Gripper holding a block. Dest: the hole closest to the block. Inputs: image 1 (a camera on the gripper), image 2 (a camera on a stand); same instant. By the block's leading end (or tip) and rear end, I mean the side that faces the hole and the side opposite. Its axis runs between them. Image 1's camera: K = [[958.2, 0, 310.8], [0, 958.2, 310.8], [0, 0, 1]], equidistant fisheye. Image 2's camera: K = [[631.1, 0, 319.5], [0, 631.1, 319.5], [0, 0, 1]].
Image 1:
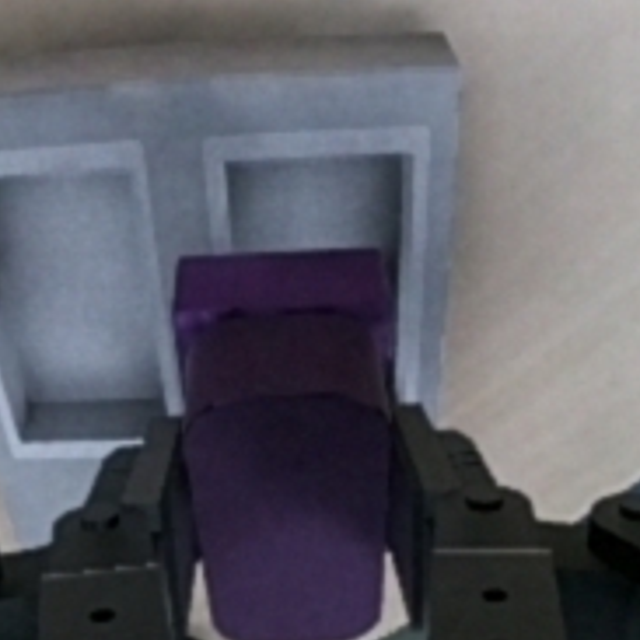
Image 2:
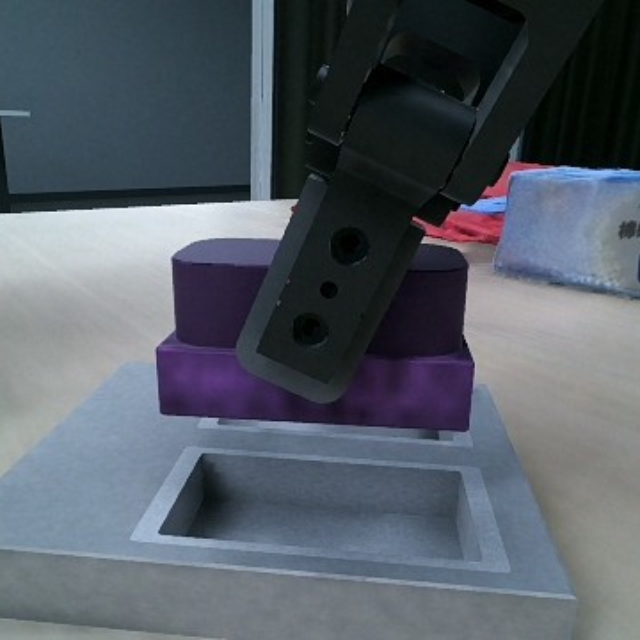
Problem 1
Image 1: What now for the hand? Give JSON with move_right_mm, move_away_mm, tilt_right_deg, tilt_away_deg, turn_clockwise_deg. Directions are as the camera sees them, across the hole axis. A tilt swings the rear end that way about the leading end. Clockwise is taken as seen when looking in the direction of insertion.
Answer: {"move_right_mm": 7.6, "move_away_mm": -2.5, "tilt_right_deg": 0, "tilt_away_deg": -1, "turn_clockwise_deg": -1}
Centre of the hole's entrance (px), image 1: x=320, y=308
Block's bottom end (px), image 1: x=285, y=398
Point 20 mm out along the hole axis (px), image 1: x=327, y=375
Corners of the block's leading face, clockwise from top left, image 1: x=176, y=253, x=381, y=244, x=370, y=510, x=210, y=518
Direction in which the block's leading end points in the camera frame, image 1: [-0.06, -0.61, 0.79]
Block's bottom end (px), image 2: x=318, y=392
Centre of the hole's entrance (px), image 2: x=323, y=499
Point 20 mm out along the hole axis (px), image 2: x=327, y=418
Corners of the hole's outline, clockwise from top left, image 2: x=201, y=451, x=461, y=471, x=483, y=562, x=156, y=534
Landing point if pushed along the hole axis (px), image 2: x=315, y=480
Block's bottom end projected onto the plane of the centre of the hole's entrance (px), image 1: x=281, y=321
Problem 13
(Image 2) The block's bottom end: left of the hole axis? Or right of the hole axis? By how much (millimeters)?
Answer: Left, 2.2 mm
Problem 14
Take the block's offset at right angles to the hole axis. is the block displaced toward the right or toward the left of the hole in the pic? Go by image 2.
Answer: toward the left
